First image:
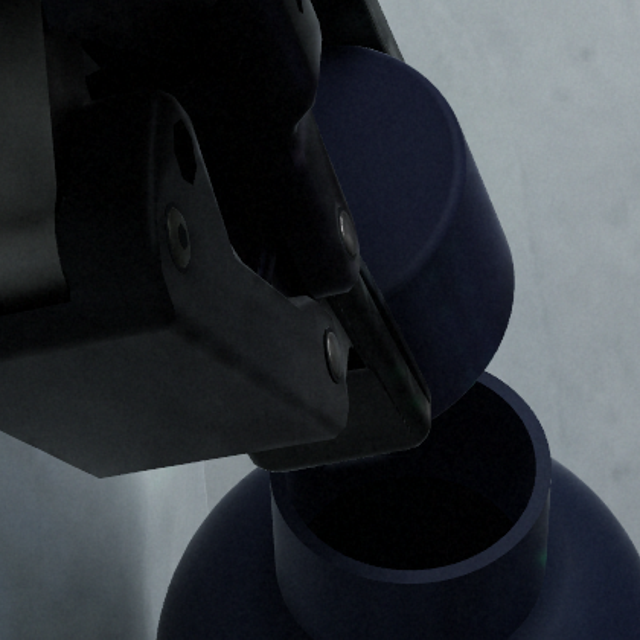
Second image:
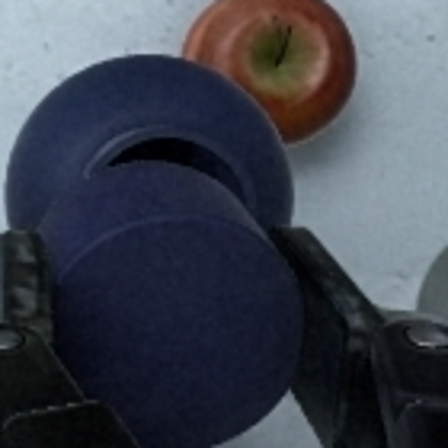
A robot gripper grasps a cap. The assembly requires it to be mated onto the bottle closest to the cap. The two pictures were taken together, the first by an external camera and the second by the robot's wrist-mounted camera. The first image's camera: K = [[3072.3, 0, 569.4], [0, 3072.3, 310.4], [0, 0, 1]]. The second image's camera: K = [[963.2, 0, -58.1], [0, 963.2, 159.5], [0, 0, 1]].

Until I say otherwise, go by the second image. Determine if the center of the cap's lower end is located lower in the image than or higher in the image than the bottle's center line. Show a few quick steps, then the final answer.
Leading end at (142, 269), bottle at (166, 216)
Gap along the axis ≈ 24.0 mm
Pushed straight on, it lands at (132, 250)
Its miss has a component of 35.1 px down in the image
Scale that way ≈ 4.81 px/mm
Offset = 35.1 / 4.81 = 7.3 mm
Answer: lower
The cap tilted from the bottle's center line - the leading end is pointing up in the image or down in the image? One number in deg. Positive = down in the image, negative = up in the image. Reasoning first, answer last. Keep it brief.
Leading end at (142, 269)
20 mm back along its center line: (162, 319)
If it were straight, that would be at (153, 289)
The difference has a component of 30.6 px down in the image
At about 6.09 px/mm, that's 30.6 / 6.09 = 5.0 mm
Its tail end leans asin(5.0 / 20) = 14° that way, so its leading end points up in the image
Answer: -14
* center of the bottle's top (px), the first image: (410, 465)
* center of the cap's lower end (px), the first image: (350, 308)
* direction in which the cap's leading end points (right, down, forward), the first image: [0.21, 0.53, 0.82]
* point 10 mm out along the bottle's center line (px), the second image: (172, 221)
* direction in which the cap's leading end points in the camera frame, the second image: [0.03, -0.30, 0.95]
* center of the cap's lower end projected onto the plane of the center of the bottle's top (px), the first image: (353, 422)
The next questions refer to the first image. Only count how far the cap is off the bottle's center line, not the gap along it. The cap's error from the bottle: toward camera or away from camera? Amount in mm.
Away from camera, 7.0 mm.
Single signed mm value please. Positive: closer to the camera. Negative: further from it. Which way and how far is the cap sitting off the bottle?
-7.0
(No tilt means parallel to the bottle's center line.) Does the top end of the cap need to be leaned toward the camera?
No
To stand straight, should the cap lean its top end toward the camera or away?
away
